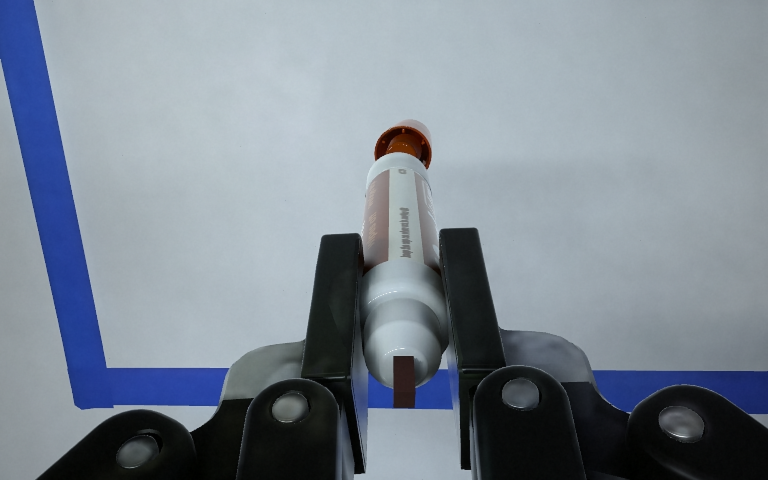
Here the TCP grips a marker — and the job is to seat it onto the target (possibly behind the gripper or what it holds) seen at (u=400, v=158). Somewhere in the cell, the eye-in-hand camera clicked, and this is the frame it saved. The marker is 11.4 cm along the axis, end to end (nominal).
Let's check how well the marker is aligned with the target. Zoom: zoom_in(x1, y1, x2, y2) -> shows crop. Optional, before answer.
zoom_in(330, 100, 460, 230)
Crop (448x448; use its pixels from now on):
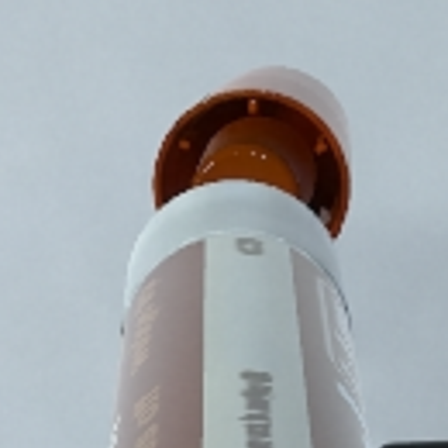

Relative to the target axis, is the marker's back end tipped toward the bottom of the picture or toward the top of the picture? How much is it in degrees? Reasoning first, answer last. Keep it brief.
Leading end at [234, 284]
30 mm back along its center line: [237, 398]
If it were straight, that would be at [184, 388]
The difference has a component of 8.5 px toward the bottom of the picture
At about 13.61 px/mm, that's 8.5 / 13.61 = 0.6 mm
Its back end leans asin(0.6 / 30) = 1° that way, so its leading end points toward the top of the picture
Final answer: 1 degree down

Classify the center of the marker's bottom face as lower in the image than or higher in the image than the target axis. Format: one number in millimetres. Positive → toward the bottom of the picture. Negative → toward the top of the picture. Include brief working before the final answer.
Leading end at [234, 284], target at [244, 200]
Gap along the axis ≈ 21.6 mm
Pushed straight on, it lands at [263, 225]
Its miss has a component of 24.8 px toward the bottom of the picture
Scale that way ≈ 10.98 px/mm
Offset = 24.8 / 10.98 = 2.3 mm
Final answer: 2.3

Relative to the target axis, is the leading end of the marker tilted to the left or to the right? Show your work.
Leading end at [234, 284]
30 mm back along its center line: [237, 398]
If it were straight, that would be at [184, 388]
The difference has a component of 53.0 px to the right
At about 14.09 px/mm, that's 53.0 / 14.09 = 3.8 mm
Its back end leans asin(3.8 / 30) = 7° that way, so its leading end points to the left
Final answer: left

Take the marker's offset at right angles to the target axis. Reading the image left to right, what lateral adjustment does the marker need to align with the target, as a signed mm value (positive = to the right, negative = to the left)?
-1.7 mm

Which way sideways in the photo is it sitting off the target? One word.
right

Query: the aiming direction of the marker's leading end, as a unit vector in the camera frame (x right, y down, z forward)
[0.01, -0.34, 0.94]

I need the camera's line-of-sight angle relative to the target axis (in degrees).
14
